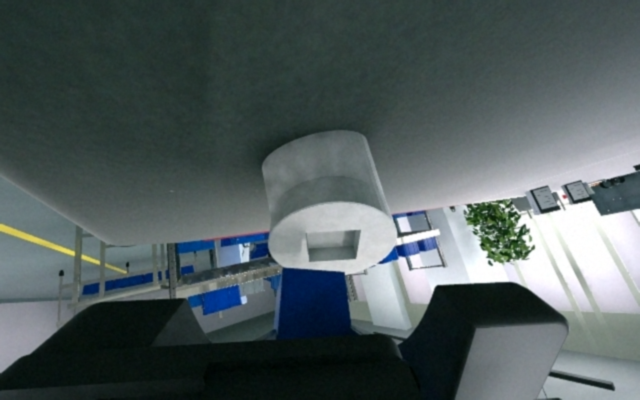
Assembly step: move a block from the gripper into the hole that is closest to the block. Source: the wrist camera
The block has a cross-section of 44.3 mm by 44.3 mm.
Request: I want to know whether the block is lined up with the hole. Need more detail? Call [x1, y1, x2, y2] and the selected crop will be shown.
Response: [210, 190, 420, 400]
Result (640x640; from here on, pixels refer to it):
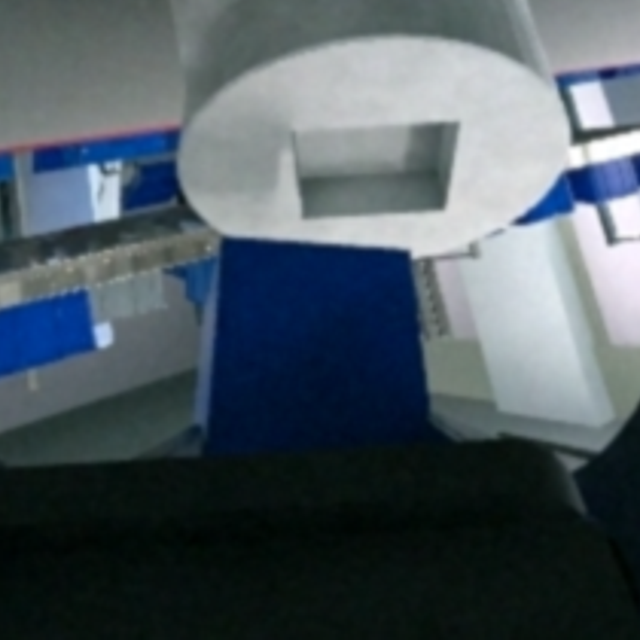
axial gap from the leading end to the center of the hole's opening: 32.9 mm

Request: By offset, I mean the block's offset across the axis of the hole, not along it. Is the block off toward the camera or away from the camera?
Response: toward the camera

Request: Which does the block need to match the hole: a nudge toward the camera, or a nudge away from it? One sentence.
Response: It needs a nudge away from the camera.

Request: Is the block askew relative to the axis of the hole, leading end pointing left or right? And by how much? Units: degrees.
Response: 0.7° right
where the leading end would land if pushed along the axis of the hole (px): (298, 173)
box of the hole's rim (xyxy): [291, 121, 460, 219]

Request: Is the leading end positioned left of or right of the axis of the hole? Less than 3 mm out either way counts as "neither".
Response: left

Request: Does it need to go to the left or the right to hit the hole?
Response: right
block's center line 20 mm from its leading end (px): (301, 369)
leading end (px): (300, 284)

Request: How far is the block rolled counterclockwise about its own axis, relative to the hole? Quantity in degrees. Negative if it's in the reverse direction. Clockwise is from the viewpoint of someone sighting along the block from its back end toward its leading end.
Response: -14.3

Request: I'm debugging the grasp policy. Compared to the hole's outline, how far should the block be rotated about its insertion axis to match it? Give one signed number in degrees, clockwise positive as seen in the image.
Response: -14.3°
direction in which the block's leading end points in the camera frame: [-0.04, -0.71, 0.70]

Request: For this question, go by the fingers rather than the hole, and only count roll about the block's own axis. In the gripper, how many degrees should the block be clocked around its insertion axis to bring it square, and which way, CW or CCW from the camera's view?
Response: 12.1° CCW

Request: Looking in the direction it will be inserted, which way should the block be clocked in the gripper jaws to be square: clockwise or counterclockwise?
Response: Counterclockwise

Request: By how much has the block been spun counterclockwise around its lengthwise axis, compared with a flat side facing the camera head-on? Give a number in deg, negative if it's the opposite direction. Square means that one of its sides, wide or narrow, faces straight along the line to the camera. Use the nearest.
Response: -11.3
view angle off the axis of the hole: 56.6°
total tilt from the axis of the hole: 0.9°
